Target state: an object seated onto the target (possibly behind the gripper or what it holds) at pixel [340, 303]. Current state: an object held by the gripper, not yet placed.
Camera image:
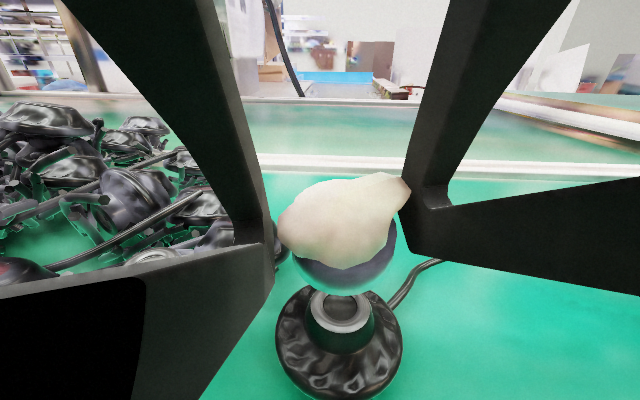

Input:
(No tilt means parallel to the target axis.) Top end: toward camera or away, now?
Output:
toward

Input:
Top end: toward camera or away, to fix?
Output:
away

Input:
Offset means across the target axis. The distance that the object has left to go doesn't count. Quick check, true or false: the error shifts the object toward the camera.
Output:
True

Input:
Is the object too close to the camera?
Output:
Yes.

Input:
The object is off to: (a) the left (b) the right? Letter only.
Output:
a

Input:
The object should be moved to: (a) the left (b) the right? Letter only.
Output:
b

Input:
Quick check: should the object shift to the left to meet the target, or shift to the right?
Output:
It should shift to the right.
